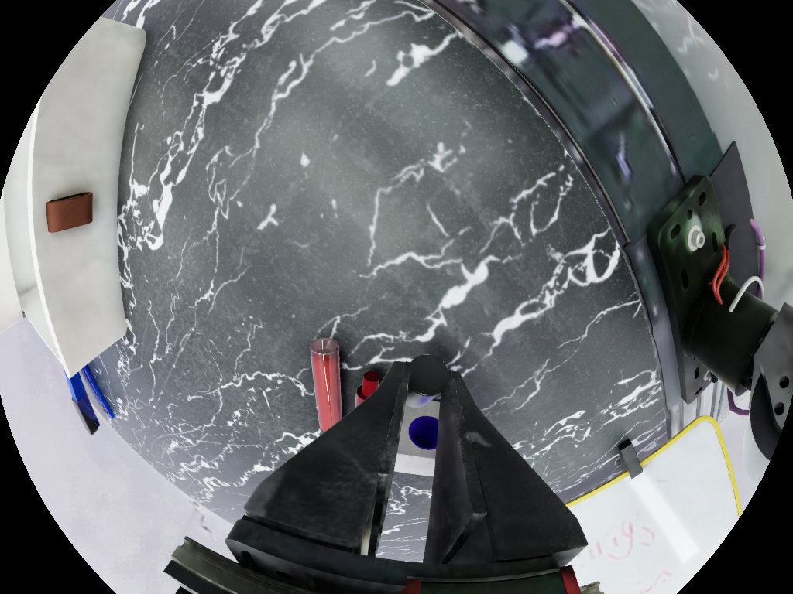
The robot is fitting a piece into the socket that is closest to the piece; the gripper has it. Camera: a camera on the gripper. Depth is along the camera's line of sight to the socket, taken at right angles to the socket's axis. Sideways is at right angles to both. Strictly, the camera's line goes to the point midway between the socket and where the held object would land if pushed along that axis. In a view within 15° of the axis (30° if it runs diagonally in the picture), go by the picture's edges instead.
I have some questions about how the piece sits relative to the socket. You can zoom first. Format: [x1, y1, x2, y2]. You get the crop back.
[270, 280, 510, 520]
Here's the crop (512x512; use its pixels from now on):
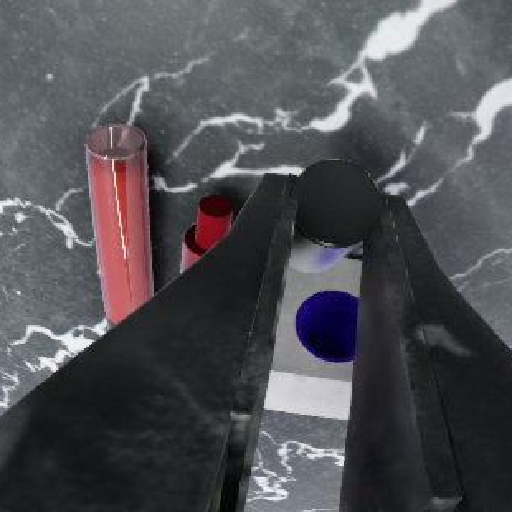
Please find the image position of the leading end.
(310, 239)
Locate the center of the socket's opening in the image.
(336, 325)
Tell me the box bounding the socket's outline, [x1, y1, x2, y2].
[300, 294, 371, 358]
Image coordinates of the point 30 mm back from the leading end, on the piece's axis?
(328, 213)
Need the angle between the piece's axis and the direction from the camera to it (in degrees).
11.1°
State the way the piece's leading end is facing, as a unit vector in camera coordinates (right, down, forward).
[-0.04, 0.48, 0.88]
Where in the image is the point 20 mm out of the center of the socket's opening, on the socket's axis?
(356, 287)
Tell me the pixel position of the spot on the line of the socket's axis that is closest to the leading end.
(357, 285)
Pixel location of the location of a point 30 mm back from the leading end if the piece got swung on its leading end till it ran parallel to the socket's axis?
(339, 154)
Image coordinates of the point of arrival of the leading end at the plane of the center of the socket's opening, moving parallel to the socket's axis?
(295, 283)
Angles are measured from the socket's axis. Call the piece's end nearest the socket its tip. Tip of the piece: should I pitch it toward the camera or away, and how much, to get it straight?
Toward, 24.3°
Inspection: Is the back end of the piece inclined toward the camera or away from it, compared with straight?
The back end is inclined 24.3° toward the camera.
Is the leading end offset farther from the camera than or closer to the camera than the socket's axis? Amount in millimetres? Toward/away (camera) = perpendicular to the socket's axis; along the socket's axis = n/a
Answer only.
Farther, 7 mm
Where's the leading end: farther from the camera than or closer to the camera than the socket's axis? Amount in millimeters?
Farther, 7 mm
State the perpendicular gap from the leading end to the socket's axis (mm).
15 mm
